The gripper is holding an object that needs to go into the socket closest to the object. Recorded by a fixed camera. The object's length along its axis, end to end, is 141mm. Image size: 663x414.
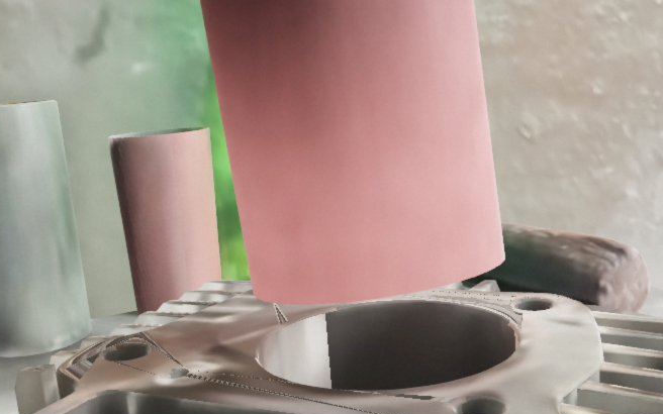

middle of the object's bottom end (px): [377, 272]
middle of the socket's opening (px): [386, 338]
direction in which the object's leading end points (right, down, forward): [0.16, 0.98, 0.13]
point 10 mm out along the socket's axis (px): [382, 286]
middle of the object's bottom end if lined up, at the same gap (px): [381, 273]
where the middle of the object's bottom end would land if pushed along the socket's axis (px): [382, 336]
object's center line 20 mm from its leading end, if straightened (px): [370, 163]

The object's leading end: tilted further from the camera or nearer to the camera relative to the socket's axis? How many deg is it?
nearer, 4.1 degrees

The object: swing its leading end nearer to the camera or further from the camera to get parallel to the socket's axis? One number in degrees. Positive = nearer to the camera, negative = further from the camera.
-4.1

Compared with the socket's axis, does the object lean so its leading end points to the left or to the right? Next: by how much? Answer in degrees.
right, 4.5 degrees

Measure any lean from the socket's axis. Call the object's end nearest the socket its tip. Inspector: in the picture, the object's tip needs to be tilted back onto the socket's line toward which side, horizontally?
Left

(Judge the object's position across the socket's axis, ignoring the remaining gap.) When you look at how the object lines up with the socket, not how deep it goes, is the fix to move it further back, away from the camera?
No

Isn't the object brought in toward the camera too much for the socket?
No

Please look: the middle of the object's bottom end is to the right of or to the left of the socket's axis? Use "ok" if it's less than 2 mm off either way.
ok

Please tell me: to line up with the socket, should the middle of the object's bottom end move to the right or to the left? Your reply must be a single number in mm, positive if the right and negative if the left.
0.6
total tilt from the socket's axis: 6.1 degrees
